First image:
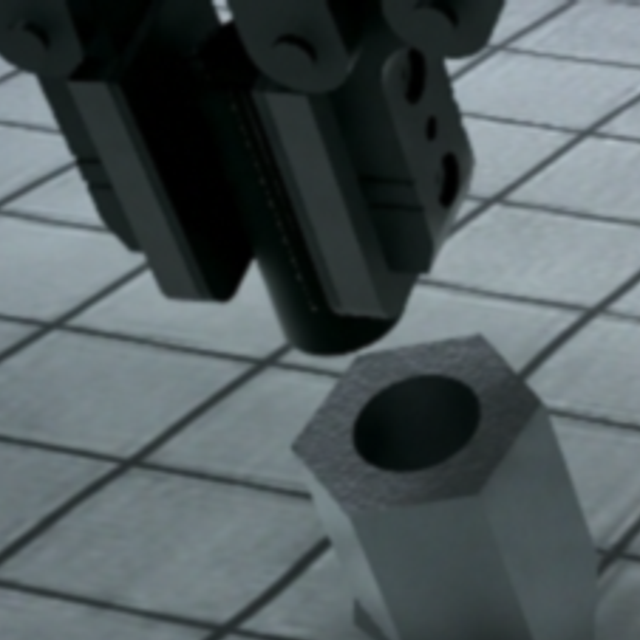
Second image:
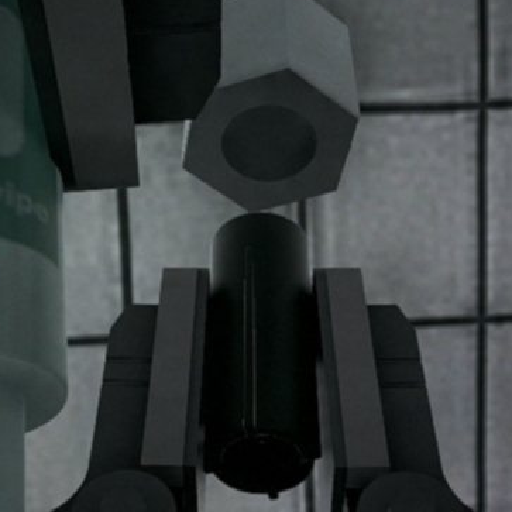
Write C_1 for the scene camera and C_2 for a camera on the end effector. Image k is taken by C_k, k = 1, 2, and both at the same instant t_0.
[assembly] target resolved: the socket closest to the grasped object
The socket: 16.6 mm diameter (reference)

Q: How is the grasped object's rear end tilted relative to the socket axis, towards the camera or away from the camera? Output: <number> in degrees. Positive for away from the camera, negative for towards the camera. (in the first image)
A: 1
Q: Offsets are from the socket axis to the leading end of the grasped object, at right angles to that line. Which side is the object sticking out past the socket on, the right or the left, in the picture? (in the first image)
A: left
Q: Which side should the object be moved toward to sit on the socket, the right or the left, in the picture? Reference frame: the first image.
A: right
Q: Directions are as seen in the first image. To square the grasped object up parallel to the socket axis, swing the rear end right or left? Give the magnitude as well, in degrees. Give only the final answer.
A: 1° left
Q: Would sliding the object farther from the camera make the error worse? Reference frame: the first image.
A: No
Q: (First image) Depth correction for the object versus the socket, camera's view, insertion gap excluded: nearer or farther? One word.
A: farther
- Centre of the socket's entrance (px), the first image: (416, 423)
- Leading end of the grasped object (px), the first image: (344, 311)
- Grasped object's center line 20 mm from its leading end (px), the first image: (298, 190)
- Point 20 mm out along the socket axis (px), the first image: (373, 312)
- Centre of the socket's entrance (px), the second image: (268, 144)
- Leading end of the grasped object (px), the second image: (260, 249)
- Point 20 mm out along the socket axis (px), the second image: (270, 220)
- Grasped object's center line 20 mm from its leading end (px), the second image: (260, 341)
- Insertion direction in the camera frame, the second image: [0.03, -0.62, 0.78]
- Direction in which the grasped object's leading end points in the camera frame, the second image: [0.04, -0.60, 0.80]
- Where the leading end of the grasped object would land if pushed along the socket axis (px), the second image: (258, 159)
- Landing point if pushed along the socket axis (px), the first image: (395, 440)
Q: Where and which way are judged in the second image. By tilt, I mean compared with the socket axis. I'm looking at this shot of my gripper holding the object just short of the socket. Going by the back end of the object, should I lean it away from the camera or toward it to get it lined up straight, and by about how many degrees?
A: Away from the camera, 2°
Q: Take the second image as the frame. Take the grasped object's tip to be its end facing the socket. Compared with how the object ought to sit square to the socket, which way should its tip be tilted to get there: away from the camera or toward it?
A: Toward it
